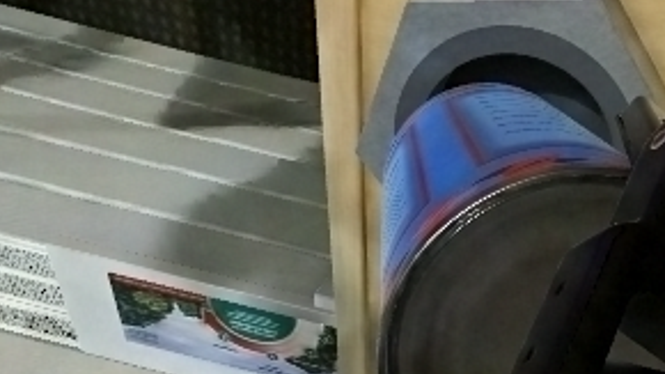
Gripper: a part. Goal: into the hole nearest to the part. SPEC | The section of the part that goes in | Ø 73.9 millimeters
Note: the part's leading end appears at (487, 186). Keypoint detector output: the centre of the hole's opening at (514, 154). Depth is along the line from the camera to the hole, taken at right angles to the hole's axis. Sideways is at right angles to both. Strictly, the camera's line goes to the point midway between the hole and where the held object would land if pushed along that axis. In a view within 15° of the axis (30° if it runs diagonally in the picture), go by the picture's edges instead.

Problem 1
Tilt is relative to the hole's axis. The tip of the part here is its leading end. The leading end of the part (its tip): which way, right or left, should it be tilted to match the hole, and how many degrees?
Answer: Right, 16°

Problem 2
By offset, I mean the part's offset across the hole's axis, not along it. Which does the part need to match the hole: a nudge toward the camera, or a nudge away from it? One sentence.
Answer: It needs a nudge toward the camera.

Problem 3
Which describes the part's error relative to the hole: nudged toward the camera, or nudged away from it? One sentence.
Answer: It's nudged away from the camera.

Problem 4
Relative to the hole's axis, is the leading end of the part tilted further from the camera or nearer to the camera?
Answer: further

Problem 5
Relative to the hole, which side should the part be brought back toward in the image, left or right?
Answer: Right

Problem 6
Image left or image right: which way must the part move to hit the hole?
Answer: Image right
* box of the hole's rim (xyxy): [418, 53, 613, 239]
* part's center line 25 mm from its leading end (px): (499, 208)
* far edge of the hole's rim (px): (476, 228)
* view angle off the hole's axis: 26°
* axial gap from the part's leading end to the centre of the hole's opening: 26.1 mm
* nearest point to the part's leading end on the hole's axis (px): (500, 183)
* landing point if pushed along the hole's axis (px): (502, 157)
